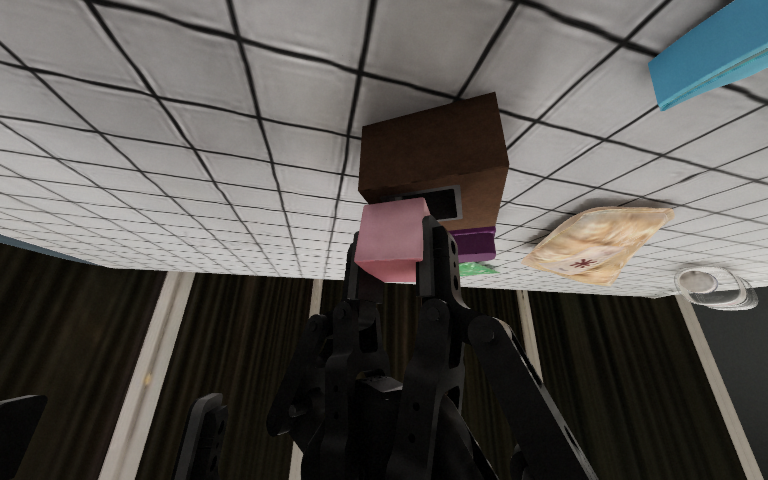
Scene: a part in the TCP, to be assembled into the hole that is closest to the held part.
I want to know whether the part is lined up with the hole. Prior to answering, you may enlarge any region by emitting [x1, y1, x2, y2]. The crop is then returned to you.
[320, 110, 540, 330]
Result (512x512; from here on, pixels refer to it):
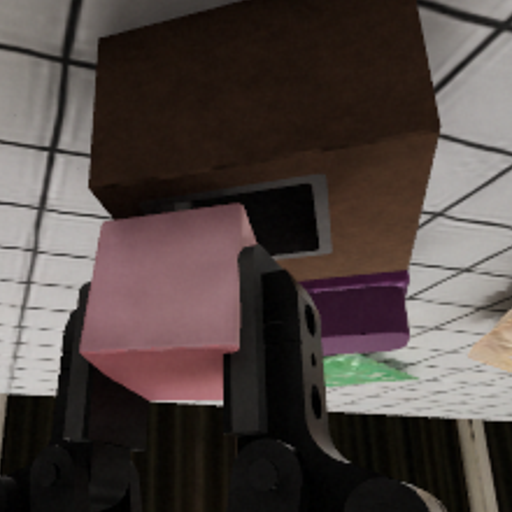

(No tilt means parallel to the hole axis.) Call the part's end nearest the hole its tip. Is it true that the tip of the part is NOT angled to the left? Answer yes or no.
yes

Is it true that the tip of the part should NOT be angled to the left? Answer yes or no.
no

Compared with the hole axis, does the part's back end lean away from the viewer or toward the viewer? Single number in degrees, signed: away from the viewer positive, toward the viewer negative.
-7

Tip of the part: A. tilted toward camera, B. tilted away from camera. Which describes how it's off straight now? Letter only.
B

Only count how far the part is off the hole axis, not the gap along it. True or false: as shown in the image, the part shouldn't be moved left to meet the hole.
True

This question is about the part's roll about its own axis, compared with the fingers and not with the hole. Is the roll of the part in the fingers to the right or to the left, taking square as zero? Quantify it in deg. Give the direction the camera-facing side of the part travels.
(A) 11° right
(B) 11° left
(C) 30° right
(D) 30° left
A

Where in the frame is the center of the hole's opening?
x=242, y=230

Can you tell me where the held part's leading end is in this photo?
x=189, y=249

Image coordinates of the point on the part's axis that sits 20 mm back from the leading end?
x=183, y=325

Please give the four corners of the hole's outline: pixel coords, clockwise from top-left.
x=153, y=206, x=311, y=182, x=320, y=250, x=191, y=265

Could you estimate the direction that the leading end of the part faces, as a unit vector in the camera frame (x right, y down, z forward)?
[0.11, -0.89, 0.45]

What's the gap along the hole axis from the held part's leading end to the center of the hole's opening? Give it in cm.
0.43 cm

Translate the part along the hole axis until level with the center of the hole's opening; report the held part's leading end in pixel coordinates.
x=189, y=233

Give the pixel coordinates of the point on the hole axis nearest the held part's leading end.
x=243, y=246

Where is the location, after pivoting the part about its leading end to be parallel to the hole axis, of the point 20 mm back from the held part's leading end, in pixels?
x=189, y=329
